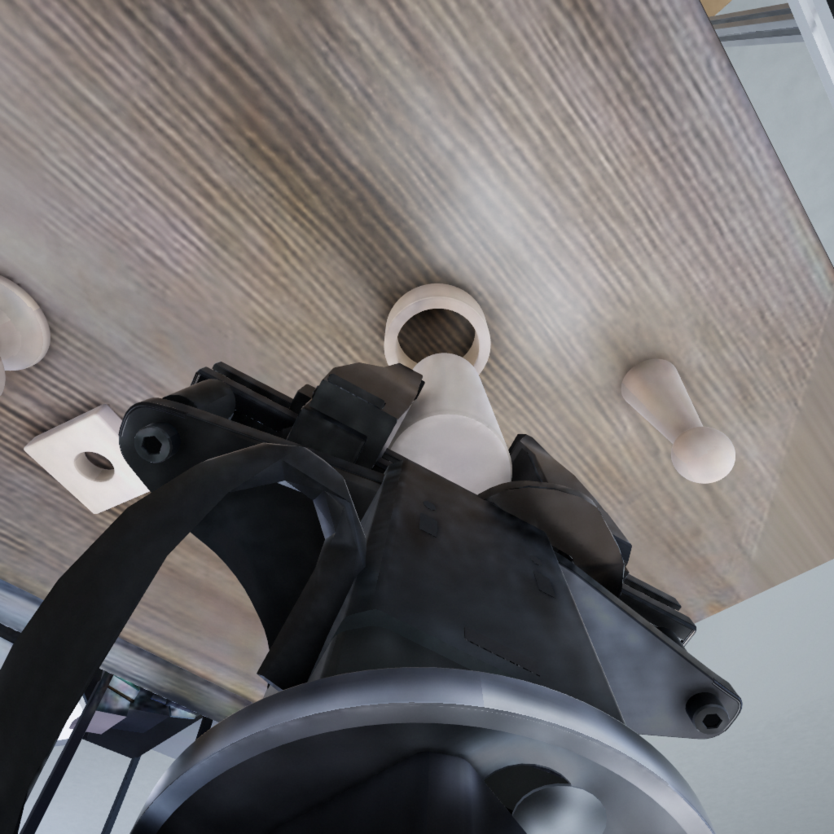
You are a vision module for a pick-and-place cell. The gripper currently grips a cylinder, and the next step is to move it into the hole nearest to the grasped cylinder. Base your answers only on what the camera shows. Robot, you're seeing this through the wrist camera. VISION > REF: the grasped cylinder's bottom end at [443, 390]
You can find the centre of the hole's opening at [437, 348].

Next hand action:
Tilt the cylinder's back end 18° away from the viewer, pivoting on its leading end. Shift the cylinder 1.1 mm to the left and 15.2 mm toward the viewer. Then push it straight in.
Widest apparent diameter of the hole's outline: 83 px
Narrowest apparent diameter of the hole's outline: 75 px
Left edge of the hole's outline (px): [395, 352]
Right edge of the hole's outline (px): [479, 344]
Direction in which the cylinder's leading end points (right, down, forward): [0.04, -0.26, 0.97]
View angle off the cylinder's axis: 12°
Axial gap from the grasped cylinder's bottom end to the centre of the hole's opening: 5.8 mm
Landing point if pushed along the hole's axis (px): [443, 382]
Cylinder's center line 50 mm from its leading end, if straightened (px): [451, 472]
